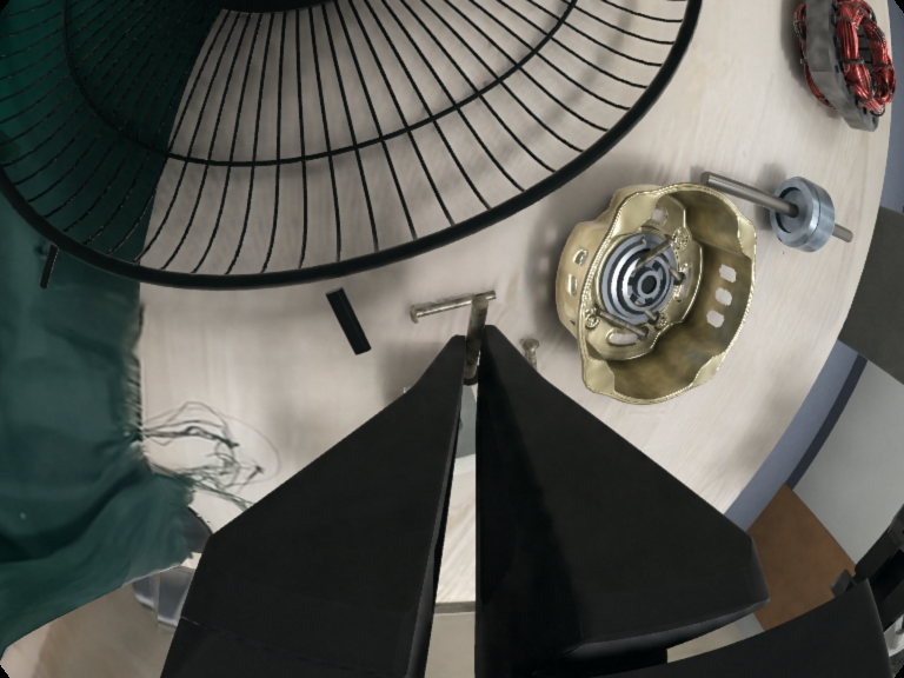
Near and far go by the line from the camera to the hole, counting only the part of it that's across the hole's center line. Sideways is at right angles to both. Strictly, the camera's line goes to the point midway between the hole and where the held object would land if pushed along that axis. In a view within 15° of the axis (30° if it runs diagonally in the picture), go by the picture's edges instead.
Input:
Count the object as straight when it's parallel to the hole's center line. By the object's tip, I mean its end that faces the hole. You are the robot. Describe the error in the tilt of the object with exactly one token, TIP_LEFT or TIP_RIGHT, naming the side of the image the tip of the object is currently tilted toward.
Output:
TIP_RIGHT
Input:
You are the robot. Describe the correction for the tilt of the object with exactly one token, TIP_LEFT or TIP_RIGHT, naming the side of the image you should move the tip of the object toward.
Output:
TIP_LEFT
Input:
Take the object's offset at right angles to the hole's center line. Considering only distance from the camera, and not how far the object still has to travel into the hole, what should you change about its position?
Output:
Move it closer to the camera
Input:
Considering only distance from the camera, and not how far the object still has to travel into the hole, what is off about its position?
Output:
It is too far from the camera
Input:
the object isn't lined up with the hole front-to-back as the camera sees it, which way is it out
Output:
back, away from the camera
